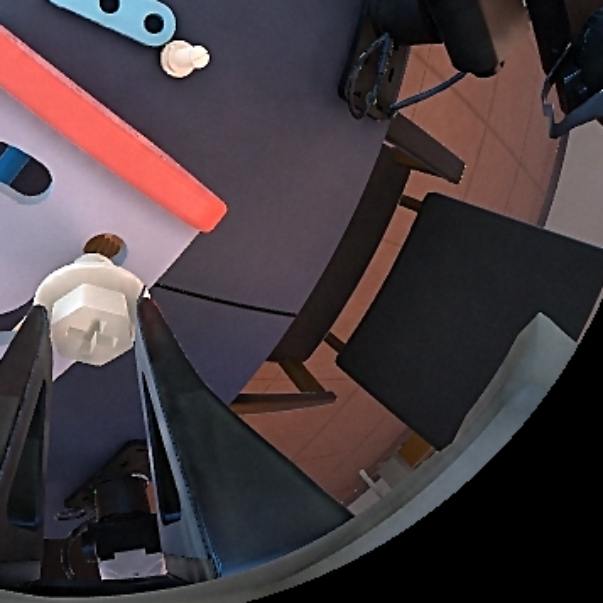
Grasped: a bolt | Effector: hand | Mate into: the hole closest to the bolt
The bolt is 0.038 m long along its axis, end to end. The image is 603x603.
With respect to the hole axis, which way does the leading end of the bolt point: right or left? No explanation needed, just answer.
Right
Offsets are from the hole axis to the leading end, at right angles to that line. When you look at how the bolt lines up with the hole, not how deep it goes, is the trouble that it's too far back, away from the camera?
Yes
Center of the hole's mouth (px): [105, 253]
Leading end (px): [92, 267]
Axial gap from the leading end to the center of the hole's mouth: 0.2 cm
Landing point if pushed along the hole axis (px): [91, 265]
